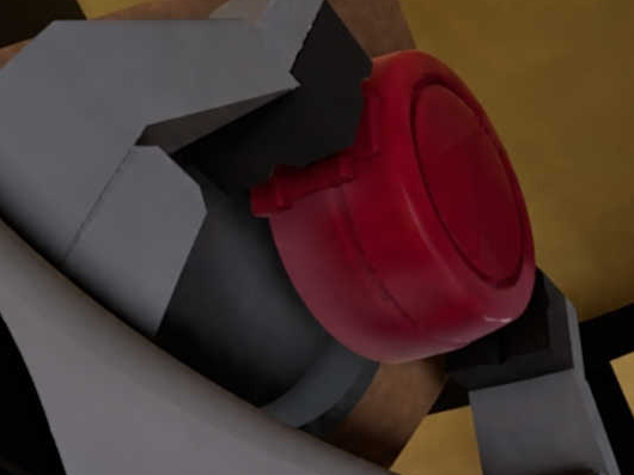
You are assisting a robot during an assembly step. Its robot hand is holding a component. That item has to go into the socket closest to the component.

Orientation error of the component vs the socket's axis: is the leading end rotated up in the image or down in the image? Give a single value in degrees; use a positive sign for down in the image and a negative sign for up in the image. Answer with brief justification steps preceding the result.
Leading end at [363, 217]
10 mm back along its center line: [420, 196]
If it were straight, that would be at [418, 212]
The difference has a component of 17.0 px up in the image
At about 7.09 px/mm, that's 17.0 / 7.09 = 2.4 mm
Its back end leans asin(2.4 / 10) = 14° that way, so its leading end points down in the image
Answer: 14
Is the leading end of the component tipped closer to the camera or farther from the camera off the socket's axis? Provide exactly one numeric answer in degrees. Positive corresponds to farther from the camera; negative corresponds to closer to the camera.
-7
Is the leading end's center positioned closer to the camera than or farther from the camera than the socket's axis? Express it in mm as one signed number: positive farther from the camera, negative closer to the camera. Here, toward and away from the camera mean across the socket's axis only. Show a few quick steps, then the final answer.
Leading end at [363, 217], socket at [275, 281]
Gap along the axis ≈ 7.7 mm
Pushed straight in, it lands at [326, 219]
Its miss has a component of 52.8 px farther from the camera
Scale that way ≈ 4.95 px/mm
Offset = 52.8 / 4.95 = 10.7 mm
Answer: 10.7
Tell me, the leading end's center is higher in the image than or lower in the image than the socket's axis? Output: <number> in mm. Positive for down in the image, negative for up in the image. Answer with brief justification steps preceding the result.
Leading end at [363, 217], socket at [275, 281]
Gap along the axis ≈ 7.7 mm
Pushed straight in, it lands at [326, 219]
Its miss has a component of 61.9 px up in the image
Scale that way ≈ 6.58 px/mm
Offset = 61.9 / 6.58 = 9.4 mm
Answer: -9.4
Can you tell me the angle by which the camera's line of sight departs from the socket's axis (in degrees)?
40°
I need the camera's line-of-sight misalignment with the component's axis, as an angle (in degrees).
58°
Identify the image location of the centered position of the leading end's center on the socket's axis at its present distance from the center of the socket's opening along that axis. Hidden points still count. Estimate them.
[312, 283]
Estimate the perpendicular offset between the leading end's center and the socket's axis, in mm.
14.2 mm
